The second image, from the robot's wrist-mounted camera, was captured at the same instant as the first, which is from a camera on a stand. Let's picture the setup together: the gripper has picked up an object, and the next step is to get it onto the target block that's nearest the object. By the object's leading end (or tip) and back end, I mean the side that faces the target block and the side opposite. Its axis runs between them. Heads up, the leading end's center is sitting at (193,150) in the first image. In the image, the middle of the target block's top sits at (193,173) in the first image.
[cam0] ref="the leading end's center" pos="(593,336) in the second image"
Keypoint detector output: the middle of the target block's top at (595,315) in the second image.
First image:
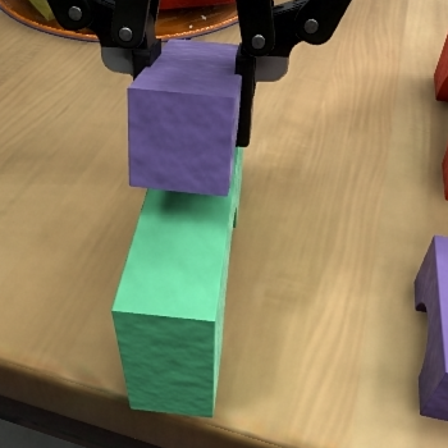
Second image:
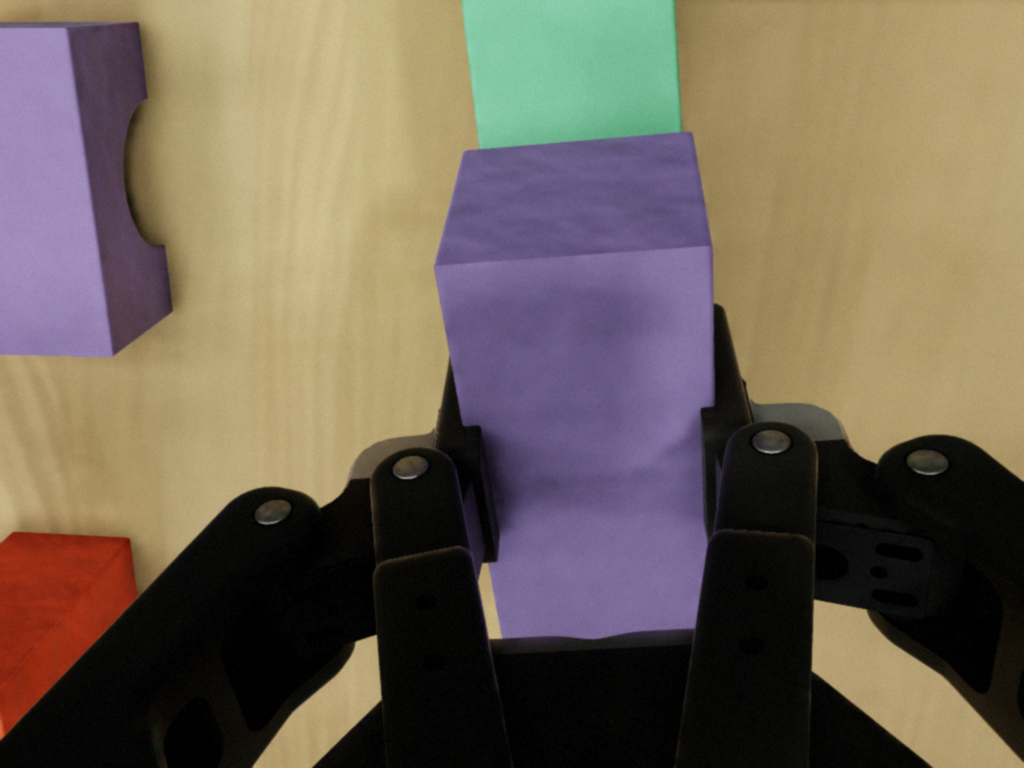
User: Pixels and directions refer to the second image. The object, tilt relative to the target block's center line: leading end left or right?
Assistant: left

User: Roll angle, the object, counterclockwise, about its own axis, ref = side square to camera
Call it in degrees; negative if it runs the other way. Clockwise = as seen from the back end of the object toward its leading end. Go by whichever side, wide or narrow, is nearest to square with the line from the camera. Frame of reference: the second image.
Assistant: 5

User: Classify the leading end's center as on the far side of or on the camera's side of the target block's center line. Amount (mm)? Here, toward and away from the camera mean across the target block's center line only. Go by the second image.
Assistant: far side, 0.1 mm

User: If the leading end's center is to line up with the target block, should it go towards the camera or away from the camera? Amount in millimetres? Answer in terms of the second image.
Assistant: towards, 0.1 mm

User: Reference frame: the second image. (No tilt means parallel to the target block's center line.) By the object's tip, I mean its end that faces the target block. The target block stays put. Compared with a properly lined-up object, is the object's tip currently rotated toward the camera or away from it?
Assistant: The tip is rotated 15° toward the camera.

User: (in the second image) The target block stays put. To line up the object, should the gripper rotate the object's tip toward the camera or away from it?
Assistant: Rotate the tip 15° away from the camera.

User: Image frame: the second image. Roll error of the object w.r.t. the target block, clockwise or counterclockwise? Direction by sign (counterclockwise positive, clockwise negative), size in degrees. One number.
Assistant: -1
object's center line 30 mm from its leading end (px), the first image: (196,81)
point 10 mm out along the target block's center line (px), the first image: (193,155)
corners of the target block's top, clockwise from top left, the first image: (179,79), (248,84), (216,322), (109,311)
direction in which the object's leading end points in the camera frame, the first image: [-0.06, 0.88, 0.47]
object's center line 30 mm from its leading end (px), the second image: (592,441)
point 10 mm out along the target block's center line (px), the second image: (594,331)
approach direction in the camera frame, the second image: [0.09, -0.35, 0.93]
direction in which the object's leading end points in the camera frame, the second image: [0.07, -0.58, 0.81]
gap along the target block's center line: 12.6 mm
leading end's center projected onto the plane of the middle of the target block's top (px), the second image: (594,316)
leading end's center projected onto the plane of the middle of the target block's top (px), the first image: (194,173)
